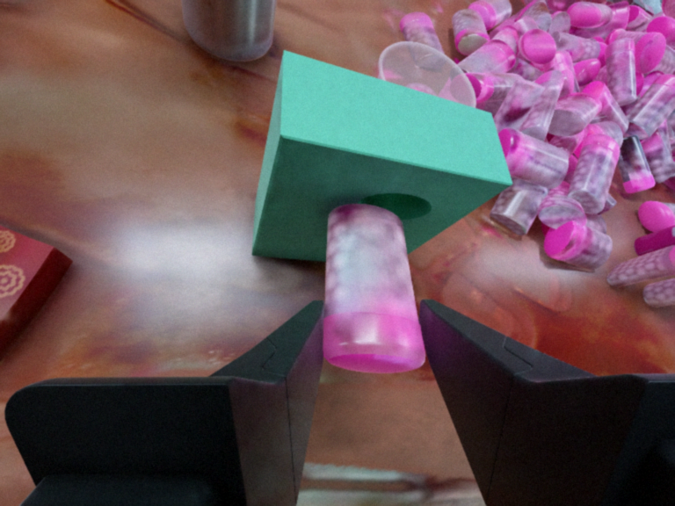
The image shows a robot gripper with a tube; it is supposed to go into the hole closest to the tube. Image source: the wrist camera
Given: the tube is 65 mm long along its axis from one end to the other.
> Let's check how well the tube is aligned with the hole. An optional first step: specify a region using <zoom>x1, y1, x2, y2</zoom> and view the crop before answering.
<zoom>210, 170, 460, 420</zoom>
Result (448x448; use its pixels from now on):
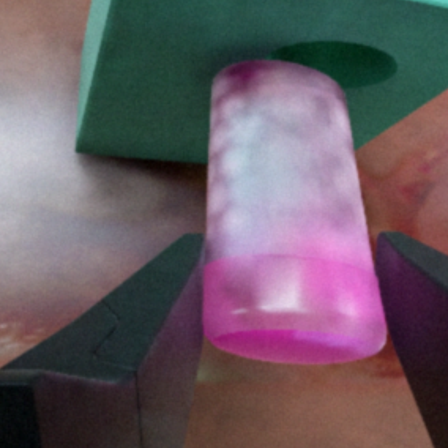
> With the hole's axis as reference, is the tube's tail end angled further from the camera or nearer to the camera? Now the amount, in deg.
nearer, 13°
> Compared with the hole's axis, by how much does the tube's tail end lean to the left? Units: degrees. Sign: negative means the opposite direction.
0
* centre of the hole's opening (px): (333, 65)
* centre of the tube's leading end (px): (281, 87)
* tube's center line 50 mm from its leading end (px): (294, 277)
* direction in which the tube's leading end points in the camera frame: [0.01, -0.82, 0.57]
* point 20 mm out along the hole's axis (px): (342, 137)
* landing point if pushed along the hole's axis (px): (280, 70)
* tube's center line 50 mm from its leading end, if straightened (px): (299, 290)
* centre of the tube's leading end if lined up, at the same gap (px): (335, 82)
